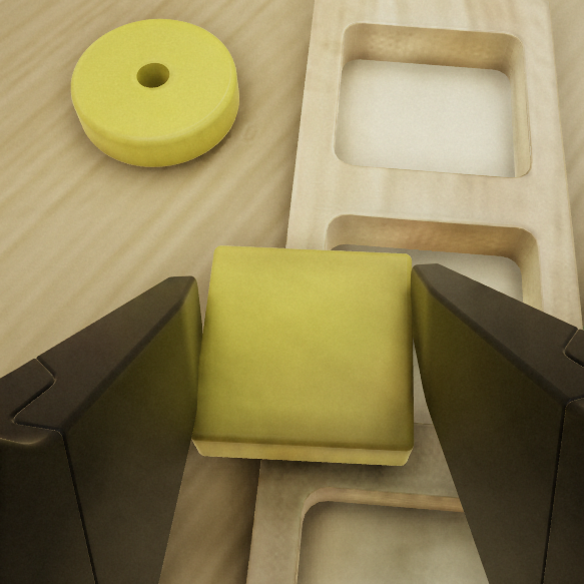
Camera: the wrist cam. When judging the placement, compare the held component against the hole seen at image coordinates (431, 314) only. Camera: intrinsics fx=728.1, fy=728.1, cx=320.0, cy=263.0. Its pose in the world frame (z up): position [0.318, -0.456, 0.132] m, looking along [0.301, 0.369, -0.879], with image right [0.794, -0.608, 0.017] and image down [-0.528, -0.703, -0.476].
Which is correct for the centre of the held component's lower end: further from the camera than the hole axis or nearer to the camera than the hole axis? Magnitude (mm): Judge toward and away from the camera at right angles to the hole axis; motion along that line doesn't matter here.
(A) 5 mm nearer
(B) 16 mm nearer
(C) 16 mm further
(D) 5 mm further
B

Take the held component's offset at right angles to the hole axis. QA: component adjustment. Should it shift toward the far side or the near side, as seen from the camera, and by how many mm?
Far side, 16 mm

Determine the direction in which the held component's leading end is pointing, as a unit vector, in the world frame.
[0.01, -0.01, -1.00]

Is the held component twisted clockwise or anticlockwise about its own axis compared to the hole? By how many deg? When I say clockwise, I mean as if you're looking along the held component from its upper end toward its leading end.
Anticlockwise, 2°

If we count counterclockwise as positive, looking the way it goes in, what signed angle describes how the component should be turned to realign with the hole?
-2°

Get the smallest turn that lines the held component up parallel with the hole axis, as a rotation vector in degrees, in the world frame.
[0, 1, 0]

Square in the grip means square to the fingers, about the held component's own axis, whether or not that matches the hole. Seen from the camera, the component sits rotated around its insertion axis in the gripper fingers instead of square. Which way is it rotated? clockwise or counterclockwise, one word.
clockwise

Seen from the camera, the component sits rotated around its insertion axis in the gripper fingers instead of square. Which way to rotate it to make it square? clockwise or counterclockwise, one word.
counterclockwise

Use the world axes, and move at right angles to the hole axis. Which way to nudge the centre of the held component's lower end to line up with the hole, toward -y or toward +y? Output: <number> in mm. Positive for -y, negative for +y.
+4

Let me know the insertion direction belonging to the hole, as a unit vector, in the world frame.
[0.00, 0.00, -1.00]
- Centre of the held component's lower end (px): (308,364)
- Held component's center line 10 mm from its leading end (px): (307,340)
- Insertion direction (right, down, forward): [-0.02, 0.48, 0.88]
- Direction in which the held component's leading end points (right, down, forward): [0.00, 0.48, 0.88]
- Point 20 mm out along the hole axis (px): (450,260)
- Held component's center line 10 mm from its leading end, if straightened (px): (308,340)
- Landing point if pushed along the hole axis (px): (308,376)
